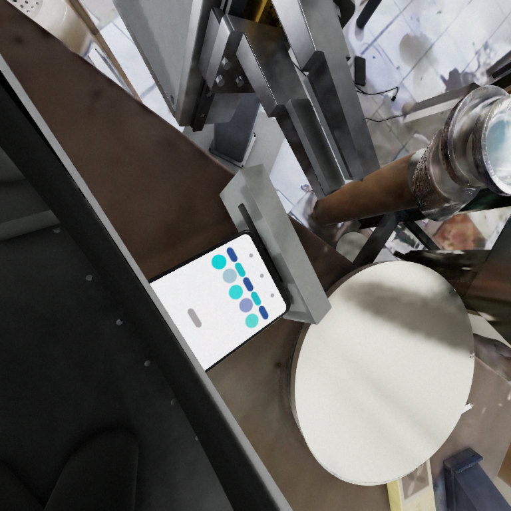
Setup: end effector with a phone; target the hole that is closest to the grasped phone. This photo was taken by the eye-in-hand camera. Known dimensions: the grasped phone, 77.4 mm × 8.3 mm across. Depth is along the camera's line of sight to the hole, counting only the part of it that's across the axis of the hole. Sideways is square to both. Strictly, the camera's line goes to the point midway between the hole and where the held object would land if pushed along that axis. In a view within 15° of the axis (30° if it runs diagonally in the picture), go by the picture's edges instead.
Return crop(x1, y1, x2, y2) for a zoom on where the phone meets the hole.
crop(130, 150, 360, 380)
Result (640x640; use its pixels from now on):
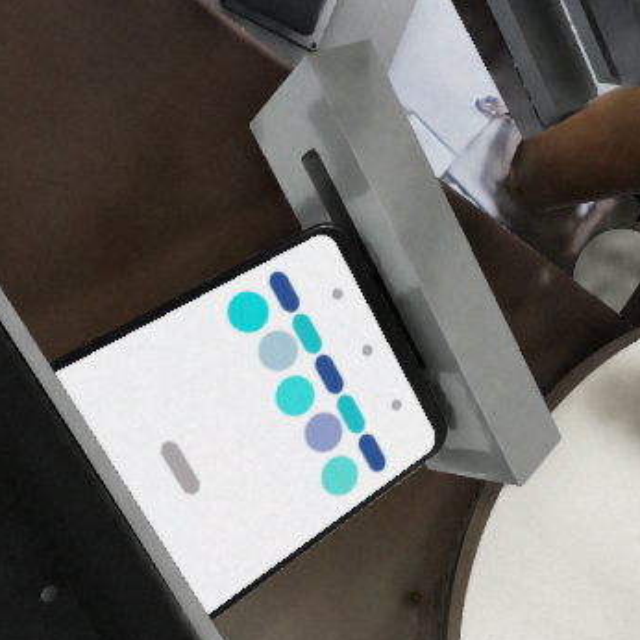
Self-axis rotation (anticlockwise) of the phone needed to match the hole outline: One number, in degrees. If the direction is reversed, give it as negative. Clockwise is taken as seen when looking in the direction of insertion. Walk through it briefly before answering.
Across its leading end, its midline runs from (343, 226) to (446, 425)
Matched to the hole, that would run from (342, 226) to (447, 425)
So it's rolled about 1° clockwise
So: 1
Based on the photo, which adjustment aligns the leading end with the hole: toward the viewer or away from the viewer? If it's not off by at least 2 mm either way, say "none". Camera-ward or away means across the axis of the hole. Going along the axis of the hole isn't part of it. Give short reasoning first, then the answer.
Leading end at (396, 328), hole at (366, 268)
Gap along the axis ≈ 3.6 mm
Pushed straight in, it lands at (404, 323)
Its miss has a component of 1.7 px toward the viewer
Scale that way ≈ 1.92 px/mm
Offset = 1.7 / 1.92 = 0.9 mm
So: none
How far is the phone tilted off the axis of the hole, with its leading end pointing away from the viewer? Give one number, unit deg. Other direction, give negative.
-15
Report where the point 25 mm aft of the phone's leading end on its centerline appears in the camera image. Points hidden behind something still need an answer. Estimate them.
(326, 372)
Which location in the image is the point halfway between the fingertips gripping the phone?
(46, 536)
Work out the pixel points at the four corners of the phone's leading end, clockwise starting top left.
(339, 228), (347, 224), (453, 428), (440, 422)
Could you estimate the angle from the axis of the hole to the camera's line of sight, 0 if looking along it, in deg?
54
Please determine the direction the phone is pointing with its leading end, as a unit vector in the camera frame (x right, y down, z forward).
[0.82, -0.48, 0.30]
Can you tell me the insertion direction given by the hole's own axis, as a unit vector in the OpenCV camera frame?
[0.72, -0.44, 0.54]
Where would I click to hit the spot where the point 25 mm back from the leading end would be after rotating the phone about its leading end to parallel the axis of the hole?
(335, 372)
